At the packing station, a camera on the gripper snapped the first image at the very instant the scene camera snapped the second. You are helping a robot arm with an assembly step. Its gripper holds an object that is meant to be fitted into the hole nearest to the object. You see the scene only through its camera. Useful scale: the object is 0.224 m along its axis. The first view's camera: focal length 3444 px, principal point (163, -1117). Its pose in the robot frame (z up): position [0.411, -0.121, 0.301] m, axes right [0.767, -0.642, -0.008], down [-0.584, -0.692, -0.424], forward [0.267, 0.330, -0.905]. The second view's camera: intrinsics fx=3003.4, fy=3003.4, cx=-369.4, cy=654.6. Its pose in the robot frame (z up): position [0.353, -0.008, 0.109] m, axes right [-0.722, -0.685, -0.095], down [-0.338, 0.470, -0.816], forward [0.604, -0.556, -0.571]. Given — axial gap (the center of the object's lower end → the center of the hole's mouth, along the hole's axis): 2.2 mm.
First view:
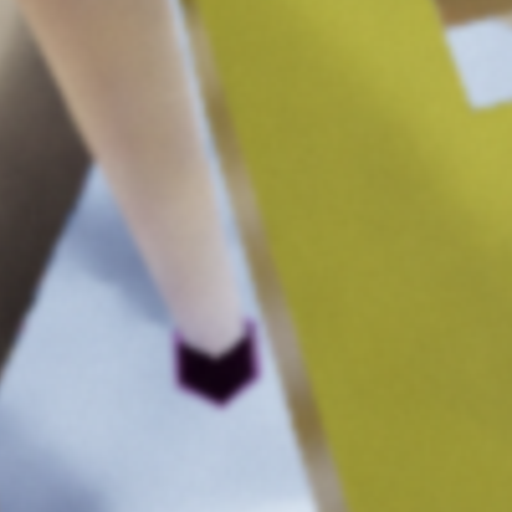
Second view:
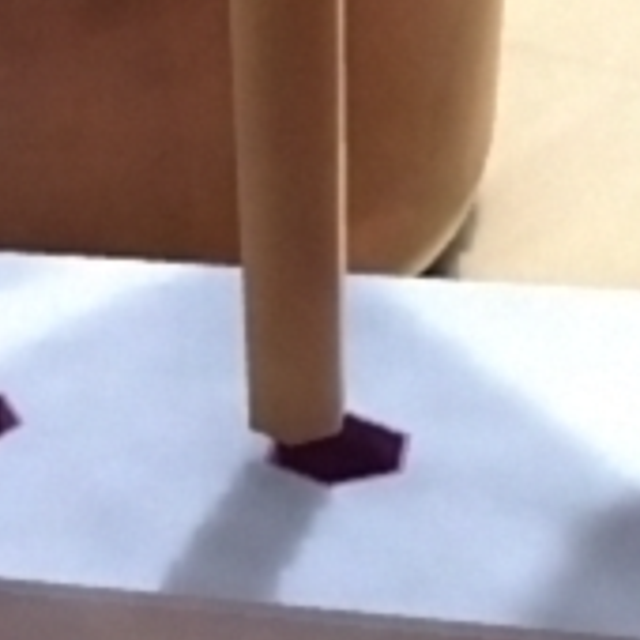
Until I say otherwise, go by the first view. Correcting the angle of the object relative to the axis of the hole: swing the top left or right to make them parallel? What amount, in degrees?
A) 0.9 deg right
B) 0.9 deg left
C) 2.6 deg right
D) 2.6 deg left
C

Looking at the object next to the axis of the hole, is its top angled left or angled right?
left

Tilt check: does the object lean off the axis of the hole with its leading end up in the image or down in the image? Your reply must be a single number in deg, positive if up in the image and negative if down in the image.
-3.9

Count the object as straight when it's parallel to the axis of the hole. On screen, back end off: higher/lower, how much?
Higher, 3.9°
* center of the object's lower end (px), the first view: (213, 322)
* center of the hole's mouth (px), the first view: (216, 355)
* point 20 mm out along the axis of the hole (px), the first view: (218, 343)
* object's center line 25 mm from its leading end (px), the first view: (197, 276)
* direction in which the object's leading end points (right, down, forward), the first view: [0.05, 0.48, 0.87]
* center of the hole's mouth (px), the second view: (337, 448)
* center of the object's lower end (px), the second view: (297, 416)
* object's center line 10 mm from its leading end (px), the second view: (292, 232)
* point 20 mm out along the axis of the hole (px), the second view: (355, 56)
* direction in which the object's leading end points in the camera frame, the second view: [0.16, 0.78, 0.61]
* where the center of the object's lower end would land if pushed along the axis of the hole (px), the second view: (296, 457)
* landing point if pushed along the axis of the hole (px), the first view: (213, 323)

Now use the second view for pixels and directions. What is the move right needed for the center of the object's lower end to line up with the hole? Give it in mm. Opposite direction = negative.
+1.9

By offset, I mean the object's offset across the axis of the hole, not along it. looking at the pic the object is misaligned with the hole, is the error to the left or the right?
to the left
